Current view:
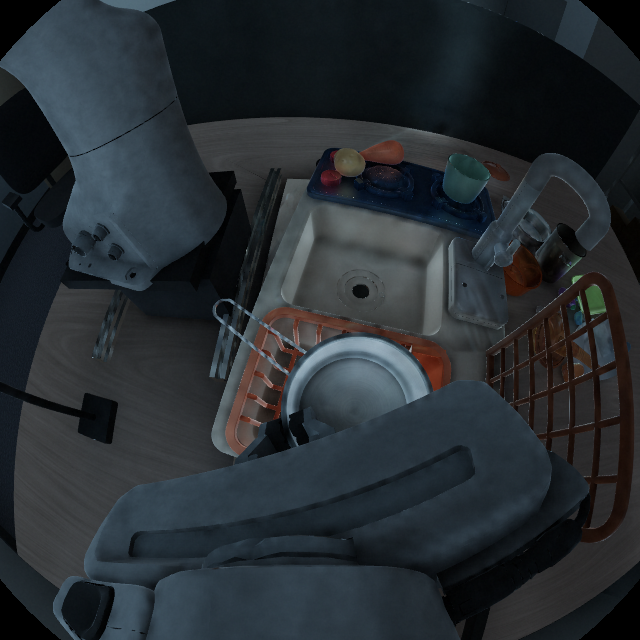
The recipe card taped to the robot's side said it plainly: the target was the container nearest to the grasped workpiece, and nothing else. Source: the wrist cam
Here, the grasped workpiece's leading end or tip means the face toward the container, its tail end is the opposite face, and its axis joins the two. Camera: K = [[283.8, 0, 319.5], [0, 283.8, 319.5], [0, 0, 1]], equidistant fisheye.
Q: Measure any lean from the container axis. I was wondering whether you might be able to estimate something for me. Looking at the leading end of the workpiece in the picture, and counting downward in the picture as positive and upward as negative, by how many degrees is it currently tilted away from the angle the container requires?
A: -3°

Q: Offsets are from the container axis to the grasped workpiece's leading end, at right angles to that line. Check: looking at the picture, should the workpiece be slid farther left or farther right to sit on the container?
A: Farther left

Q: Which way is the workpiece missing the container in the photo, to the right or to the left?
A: It's missing it to the right.

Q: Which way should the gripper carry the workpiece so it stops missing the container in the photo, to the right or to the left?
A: It should carry it to the left.

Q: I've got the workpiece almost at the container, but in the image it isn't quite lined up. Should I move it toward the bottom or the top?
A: top

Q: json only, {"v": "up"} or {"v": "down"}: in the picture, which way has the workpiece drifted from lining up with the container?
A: {"v": "down"}
